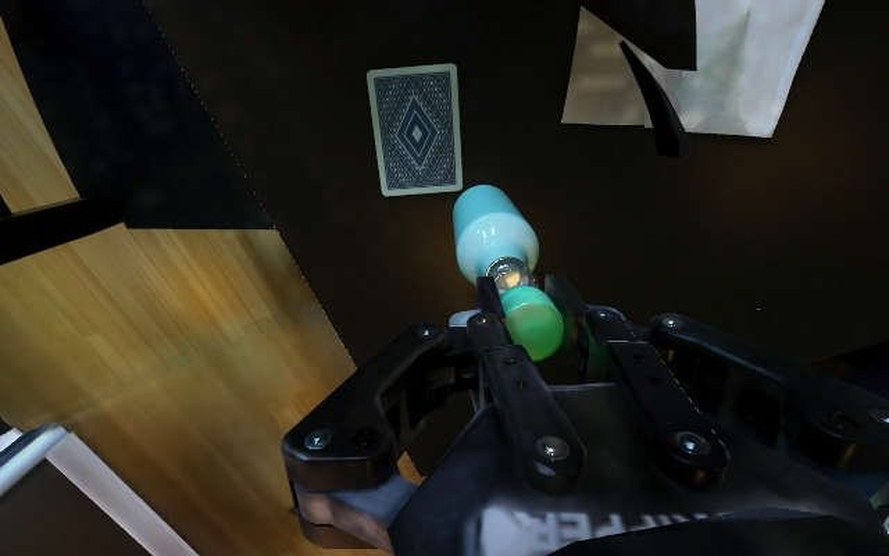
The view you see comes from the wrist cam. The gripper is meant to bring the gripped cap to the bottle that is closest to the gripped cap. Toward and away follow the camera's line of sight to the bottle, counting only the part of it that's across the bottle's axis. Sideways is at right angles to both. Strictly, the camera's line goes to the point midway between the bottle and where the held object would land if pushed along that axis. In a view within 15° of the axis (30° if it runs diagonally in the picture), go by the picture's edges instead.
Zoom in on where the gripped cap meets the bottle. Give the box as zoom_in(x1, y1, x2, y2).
zoom_in(440, 250, 580, 390)
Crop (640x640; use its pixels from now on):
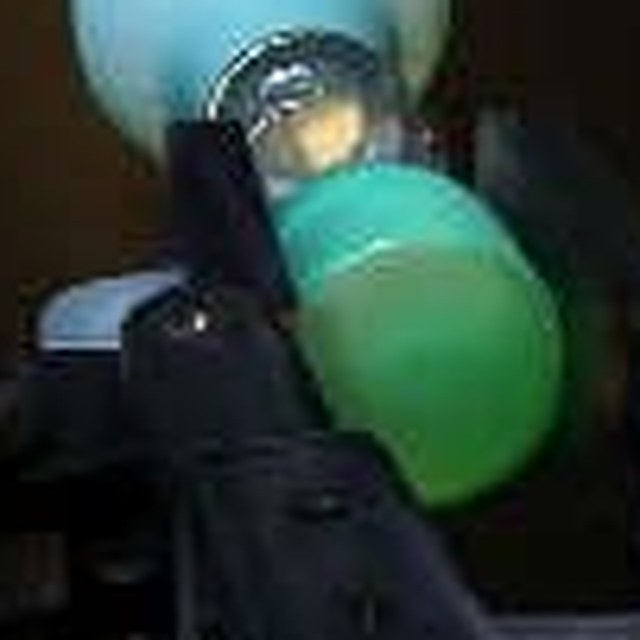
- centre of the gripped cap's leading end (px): [372, 294]
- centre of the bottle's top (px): [356, 257]
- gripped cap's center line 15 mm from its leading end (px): [407, 352]
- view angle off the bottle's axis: 29 degrees
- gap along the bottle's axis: 4.1 mm
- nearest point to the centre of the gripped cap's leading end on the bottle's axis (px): [364, 278]
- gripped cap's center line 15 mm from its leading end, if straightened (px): [406, 380]
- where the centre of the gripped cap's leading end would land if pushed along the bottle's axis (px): [364, 273]

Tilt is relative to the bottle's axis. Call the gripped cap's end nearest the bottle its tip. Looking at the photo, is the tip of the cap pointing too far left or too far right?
It's pointing too far left.

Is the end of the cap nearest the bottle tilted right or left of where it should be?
left

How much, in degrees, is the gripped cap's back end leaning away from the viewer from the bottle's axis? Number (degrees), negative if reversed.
-9

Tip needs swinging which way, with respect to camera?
Toward the camera.
